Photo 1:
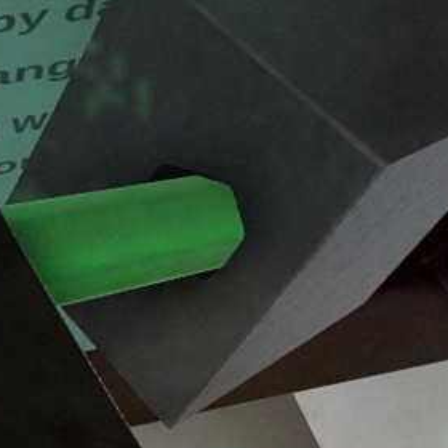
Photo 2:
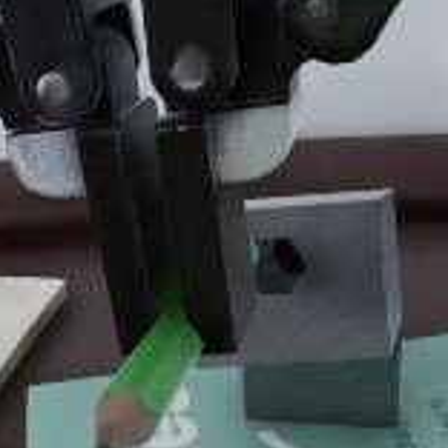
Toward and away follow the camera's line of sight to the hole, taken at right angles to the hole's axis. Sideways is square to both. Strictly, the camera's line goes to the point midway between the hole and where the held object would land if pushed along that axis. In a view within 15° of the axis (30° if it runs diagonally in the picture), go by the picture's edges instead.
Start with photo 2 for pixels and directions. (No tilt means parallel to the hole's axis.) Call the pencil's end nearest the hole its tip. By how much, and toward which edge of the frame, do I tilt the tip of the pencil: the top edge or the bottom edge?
10° toward the bottom edge
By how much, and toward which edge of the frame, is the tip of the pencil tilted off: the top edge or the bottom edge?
10° toward the top edge
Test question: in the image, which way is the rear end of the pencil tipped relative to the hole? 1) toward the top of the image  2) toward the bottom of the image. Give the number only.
2
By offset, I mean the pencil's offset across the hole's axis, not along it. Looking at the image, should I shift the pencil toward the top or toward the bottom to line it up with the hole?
Shift it toward the bottom of the image.
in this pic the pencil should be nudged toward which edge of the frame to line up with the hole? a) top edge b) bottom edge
b
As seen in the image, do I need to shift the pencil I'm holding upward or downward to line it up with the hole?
downward
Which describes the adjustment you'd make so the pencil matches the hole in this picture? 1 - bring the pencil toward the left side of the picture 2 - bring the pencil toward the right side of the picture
2
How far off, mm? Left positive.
6.4 mm
